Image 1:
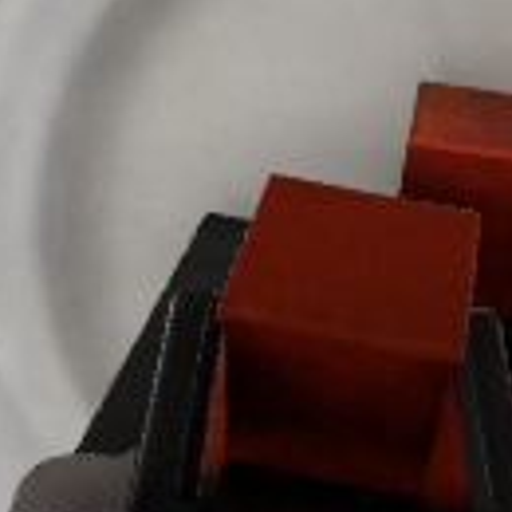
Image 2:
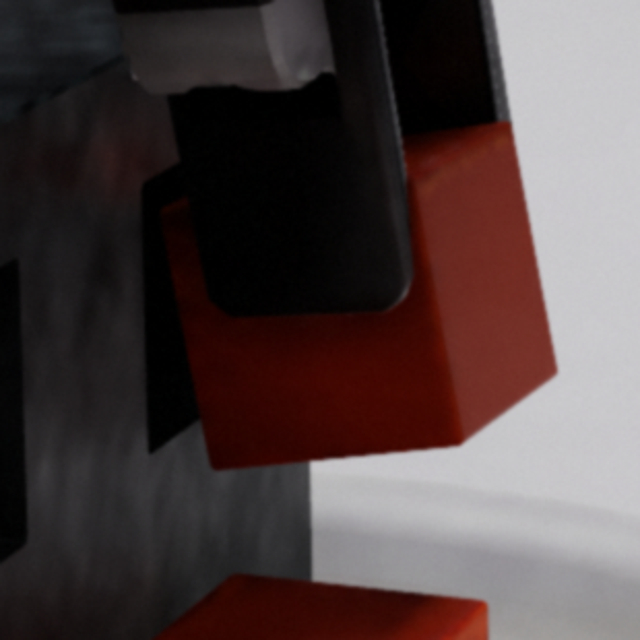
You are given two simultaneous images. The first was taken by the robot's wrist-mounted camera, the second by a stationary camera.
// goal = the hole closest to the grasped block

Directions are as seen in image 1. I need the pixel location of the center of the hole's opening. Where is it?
[319, 434]
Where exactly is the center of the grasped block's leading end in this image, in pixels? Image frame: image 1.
[336, 402]
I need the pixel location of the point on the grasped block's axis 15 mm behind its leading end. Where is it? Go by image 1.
[347, 332]
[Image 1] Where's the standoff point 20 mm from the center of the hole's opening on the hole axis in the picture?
[332, 323]
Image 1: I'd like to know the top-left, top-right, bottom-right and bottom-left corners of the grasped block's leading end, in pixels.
[259, 314], [448, 351], [425, 500], [210, 456]
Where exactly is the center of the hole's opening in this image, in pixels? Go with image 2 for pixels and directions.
[199, 285]
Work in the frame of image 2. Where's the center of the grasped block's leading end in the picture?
[239, 308]
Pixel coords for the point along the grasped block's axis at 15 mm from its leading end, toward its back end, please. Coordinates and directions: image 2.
[369, 293]
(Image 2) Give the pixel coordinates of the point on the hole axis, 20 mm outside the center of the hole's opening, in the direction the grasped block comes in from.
[377, 299]
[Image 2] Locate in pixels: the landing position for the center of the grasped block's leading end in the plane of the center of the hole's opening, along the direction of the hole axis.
[194, 304]
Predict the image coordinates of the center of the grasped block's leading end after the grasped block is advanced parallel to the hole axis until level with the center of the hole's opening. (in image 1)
[332, 429]
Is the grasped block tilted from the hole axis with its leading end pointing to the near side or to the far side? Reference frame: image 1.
Far side
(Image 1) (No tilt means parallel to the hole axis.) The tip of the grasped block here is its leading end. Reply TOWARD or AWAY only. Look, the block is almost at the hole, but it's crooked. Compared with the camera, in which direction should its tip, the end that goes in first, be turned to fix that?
TOWARD
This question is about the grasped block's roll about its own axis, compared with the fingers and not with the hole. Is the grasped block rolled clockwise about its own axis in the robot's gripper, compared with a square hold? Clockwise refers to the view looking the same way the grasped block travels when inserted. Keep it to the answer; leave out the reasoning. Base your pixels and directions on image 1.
Yes
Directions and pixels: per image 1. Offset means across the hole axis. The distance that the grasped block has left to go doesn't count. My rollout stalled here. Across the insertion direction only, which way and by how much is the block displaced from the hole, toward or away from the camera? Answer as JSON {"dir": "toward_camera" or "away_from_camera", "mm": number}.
{"dir": "away_from_camera", "mm": 1.5}
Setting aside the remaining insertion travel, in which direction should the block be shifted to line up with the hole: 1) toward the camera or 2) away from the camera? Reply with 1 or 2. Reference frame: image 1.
1
